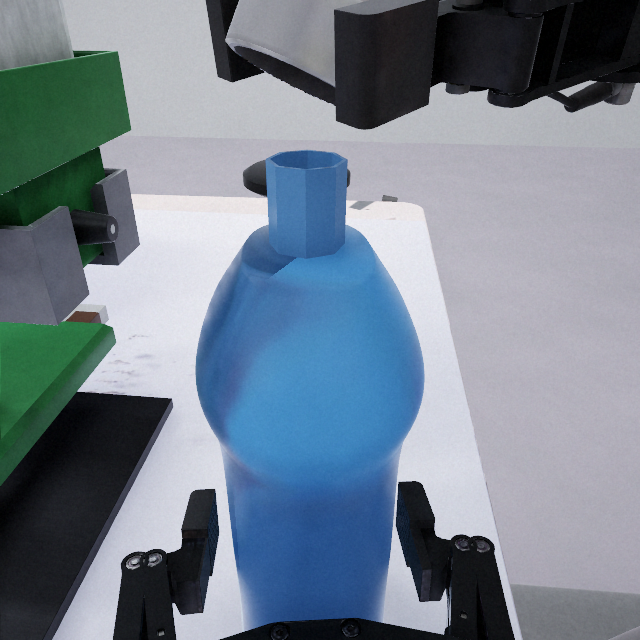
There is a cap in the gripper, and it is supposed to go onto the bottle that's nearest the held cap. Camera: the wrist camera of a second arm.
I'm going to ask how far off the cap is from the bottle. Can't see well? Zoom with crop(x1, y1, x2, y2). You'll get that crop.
crop(160, 0, 430, 270)
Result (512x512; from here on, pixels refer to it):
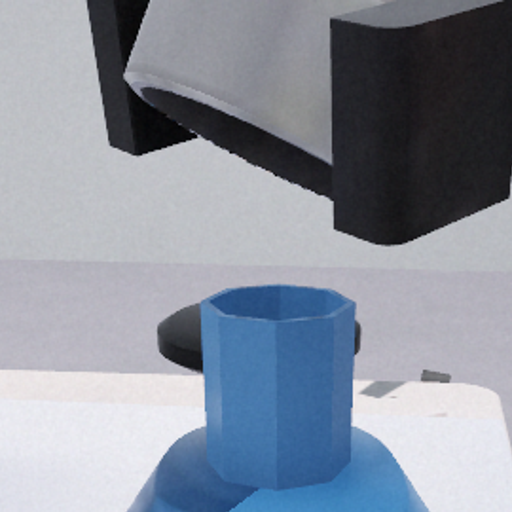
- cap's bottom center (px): (269, 154)
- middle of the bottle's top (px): (277, 301)
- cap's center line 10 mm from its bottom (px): (306, 61)
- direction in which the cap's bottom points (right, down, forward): [-0.40, 0.88, 0.25]
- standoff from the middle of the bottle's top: 1.6 cm
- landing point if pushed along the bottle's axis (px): (270, 305)
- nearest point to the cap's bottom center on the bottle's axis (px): (276, 153)
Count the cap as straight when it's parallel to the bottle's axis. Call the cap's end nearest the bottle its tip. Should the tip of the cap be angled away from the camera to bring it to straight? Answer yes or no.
yes
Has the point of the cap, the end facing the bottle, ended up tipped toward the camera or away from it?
Toward the camera
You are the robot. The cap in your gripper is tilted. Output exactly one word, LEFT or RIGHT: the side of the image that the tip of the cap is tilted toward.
LEFT
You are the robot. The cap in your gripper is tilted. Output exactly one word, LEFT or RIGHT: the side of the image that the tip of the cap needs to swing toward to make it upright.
RIGHT
